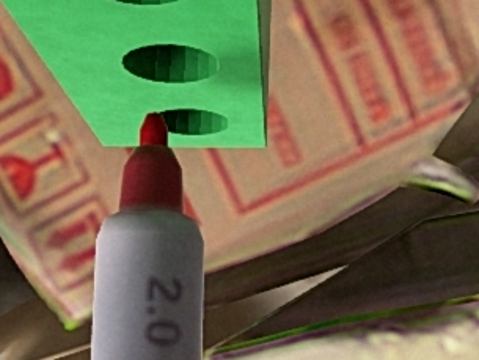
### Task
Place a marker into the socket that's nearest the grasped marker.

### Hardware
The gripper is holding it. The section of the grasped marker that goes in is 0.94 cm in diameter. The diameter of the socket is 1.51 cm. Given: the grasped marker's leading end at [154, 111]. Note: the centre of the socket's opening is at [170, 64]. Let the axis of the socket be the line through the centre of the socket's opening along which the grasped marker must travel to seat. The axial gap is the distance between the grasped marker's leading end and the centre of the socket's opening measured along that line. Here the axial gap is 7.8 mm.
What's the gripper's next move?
Move the marker 2.0 mm right. Then push it straight in.
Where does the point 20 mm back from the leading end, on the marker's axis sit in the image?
[150, 241]
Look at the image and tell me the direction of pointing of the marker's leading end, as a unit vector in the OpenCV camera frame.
[0.04, -0.98, 0.17]
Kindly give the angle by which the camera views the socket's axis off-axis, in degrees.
67
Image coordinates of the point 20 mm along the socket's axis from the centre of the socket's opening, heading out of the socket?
[163, 190]
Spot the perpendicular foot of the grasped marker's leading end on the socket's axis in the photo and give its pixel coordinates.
[167, 112]
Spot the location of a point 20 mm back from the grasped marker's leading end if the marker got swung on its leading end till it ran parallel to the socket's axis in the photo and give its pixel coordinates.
[146, 240]
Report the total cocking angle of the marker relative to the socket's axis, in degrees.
2
